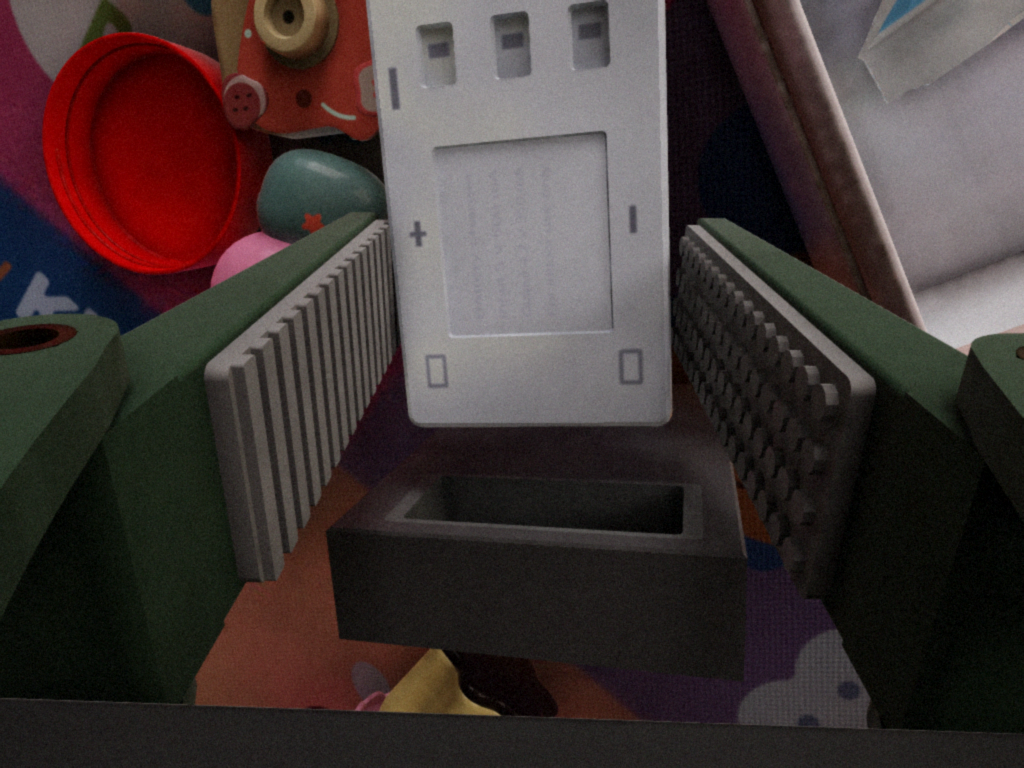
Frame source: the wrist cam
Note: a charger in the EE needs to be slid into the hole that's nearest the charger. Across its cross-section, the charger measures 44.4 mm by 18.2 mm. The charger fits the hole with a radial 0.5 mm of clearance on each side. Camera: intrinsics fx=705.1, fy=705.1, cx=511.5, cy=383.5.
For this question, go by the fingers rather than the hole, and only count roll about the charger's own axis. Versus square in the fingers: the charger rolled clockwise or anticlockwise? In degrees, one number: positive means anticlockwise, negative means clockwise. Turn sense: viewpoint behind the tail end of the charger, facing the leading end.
-10

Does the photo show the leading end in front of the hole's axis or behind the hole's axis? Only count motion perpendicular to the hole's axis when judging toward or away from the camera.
behind

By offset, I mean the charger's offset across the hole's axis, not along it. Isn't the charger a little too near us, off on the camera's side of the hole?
No

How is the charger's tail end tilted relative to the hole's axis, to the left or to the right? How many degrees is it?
1° left

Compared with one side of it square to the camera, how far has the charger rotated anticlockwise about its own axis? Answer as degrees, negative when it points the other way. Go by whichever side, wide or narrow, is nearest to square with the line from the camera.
-11

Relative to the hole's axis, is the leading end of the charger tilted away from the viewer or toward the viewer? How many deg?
1° toward

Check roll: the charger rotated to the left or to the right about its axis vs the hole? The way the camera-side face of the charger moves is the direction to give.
right
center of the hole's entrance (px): (546, 501)
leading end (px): (543, 413)
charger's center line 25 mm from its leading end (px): (535, 271)
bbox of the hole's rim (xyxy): [401, 475, 683, 535]
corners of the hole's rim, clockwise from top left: (440, 475), (683, 486), (682, 535), (401, 518)
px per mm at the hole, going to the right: 5.8
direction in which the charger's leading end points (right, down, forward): [0.07, 0.97, 0.22]
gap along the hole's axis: 13.5 mm
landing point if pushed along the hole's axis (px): (546, 484)
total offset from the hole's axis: 7.6 mm
